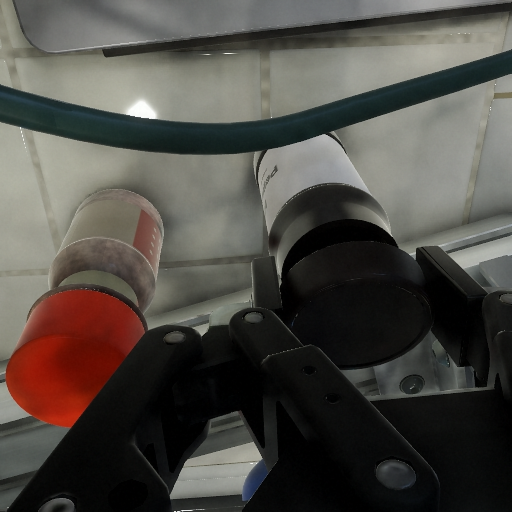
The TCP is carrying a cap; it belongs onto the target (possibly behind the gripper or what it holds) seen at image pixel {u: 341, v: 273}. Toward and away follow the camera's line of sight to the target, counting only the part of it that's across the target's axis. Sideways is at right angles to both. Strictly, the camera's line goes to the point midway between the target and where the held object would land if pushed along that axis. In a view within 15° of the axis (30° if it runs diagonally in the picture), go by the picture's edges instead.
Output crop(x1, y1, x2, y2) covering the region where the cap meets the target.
crop(240, 150, 490, 400)
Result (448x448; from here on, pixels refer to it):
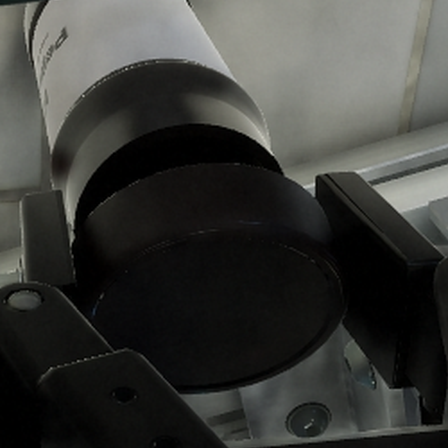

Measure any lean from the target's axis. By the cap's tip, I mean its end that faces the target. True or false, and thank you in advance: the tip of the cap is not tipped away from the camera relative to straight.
True

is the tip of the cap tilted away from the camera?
no

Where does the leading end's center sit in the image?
[197, 256]

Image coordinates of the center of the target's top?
[182, 221]

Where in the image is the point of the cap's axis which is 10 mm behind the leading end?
[207, 301]

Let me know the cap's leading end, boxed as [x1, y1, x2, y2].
[68, 161, 328, 334]

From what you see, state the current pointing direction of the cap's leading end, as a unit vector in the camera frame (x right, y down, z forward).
[-0.04, -0.70, 0.71]

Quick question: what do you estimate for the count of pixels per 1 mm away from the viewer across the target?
4.4

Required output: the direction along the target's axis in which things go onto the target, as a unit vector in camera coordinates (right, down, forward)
[-0.08, -0.52, 0.85]

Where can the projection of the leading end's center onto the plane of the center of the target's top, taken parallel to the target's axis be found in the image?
[182, 221]

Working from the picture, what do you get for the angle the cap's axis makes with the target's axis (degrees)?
14°
